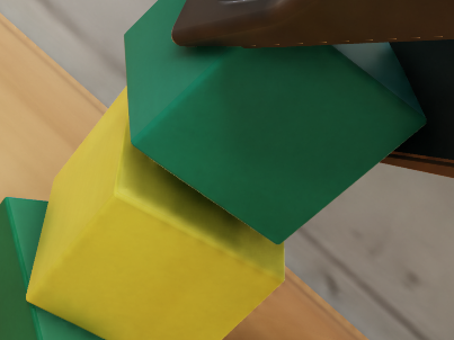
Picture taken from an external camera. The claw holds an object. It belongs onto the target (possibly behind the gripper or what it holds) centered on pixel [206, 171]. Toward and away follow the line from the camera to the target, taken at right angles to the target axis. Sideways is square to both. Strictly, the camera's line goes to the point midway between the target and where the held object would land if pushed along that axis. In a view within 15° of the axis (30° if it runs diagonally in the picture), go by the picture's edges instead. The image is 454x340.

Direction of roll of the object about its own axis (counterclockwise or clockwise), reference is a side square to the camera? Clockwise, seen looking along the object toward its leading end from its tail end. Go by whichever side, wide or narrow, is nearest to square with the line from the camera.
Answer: Counterclockwise

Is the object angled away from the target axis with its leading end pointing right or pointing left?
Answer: Left

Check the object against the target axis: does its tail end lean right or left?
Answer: Right

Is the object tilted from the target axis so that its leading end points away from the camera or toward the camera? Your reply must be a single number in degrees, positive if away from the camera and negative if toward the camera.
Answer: -12

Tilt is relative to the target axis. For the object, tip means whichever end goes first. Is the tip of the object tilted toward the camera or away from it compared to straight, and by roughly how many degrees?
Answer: Toward the camera, 12°

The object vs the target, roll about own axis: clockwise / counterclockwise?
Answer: Counterclockwise

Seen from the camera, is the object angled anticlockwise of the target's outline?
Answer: Yes

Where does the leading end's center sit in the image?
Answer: (196, 136)

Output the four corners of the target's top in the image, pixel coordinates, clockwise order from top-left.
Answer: (134, 71), (285, 152), (287, 282), (113, 193)

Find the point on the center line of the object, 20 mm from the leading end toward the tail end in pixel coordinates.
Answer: (289, 50)

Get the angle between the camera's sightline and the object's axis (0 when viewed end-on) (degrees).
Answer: 67°

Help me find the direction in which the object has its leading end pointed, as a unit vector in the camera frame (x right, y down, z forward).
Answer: [-0.64, 0.67, 0.38]

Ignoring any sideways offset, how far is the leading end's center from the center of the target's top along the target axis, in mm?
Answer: 4.9 mm

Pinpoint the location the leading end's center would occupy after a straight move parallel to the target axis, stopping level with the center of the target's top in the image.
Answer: (179, 155)
